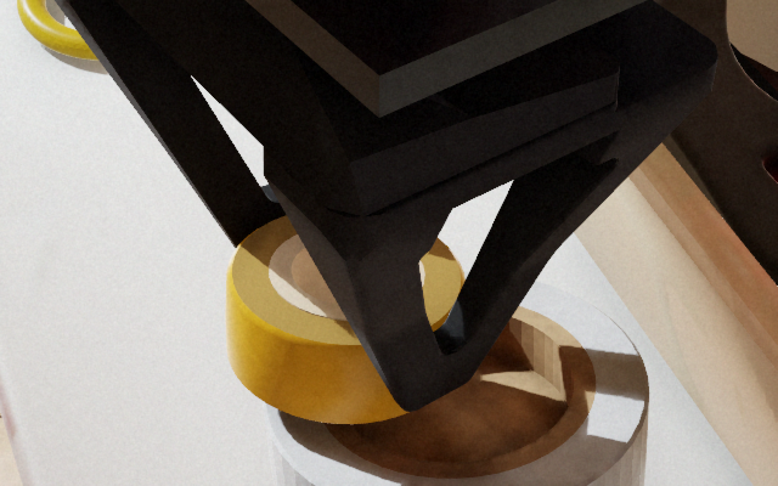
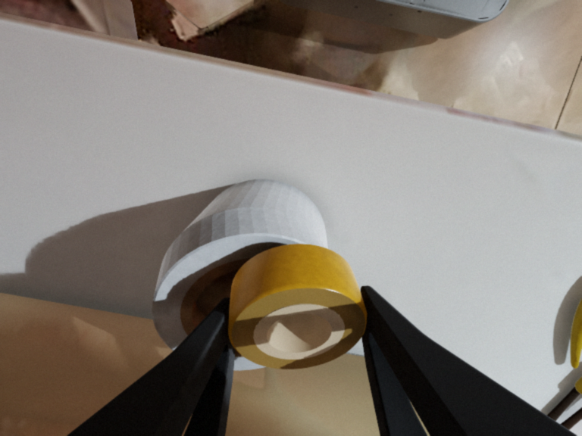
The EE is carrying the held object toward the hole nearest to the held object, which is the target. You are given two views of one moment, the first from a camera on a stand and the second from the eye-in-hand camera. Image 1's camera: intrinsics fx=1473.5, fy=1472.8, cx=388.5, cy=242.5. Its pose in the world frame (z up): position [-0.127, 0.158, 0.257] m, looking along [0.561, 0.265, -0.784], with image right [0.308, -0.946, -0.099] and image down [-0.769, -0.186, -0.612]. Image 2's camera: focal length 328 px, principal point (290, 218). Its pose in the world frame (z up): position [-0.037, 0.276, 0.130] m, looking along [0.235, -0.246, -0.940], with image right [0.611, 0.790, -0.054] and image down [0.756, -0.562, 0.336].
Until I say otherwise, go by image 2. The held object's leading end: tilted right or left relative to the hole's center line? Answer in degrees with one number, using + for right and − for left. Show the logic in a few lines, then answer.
Leading end at (293, 287)
10 mm back along its center line: (296, 311)
If it were straight, that would be at (299, 309)
The difference has a component of 3.0 px left
At about 3.06 px/mm, that's 3.0 / 3.06 = 1.0 mm
Its tail end leans asin(1.0 / 10) = 6° that way, so its leading end points right
=> 6
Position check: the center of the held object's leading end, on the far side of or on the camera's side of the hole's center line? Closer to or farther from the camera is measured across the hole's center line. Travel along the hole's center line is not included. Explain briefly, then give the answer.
Image 2: leading end at (293, 287), hole at (252, 312)
Image 1: leading end at (342, 350), hole at (454, 380)
Let g be the gap along the axis, d the offset away from image 2's camera, and s the offset to the right in image 2
s ≈ 16.3 mm
In image 2 it looks -6.2 mm out along the axis: 0.73 g + 0.68 d - 0.06 s = -6.2
In image 1 it looks -20.6 mm across the axis (right is positive): 0.77 d - 0.64 s = -20.6
Solving: g = 5.1 mm, d = -13.2 mm
=> Camera's side
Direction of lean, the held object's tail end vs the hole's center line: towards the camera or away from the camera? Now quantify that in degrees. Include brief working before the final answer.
If it were straight, the held object would be seen about 45° from end-on
It's seen about 49° from end-on
Its tail end leans 49 - 45 = 4° away from the camera, so its leading end points towards the camera
=> Away, 4°
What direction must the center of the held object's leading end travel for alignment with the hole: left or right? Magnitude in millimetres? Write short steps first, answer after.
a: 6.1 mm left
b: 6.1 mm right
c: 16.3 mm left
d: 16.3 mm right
Leading end at (293, 287), hole at (252, 312)
Gap along the axis ≈ 5.1 mm
Pushed straight in, it lands at (290, 278)
Its miss has a component of 44.1 px right
Scale that way ≈ 2.7 px/mm
Offset = 44.1 / 2.7 = 16.3 mm
=> c
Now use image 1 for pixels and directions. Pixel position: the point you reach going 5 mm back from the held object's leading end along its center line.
(343, 329)
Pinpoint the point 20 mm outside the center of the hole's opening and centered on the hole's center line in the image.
(450, 293)
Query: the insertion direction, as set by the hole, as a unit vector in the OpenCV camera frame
[0.06, 0.83, 0.56]
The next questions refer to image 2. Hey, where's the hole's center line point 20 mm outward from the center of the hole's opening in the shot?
(257, 358)
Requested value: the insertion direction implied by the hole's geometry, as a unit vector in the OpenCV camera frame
[-0.18, -0.51, 0.84]
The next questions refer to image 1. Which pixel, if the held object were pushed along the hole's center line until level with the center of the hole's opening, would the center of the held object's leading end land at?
(344, 371)
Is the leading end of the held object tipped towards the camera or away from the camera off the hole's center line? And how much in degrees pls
Away, 2°
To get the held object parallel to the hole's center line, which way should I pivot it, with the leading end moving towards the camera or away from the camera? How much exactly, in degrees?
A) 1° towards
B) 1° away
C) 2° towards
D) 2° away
C
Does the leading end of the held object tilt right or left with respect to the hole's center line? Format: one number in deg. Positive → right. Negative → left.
-7
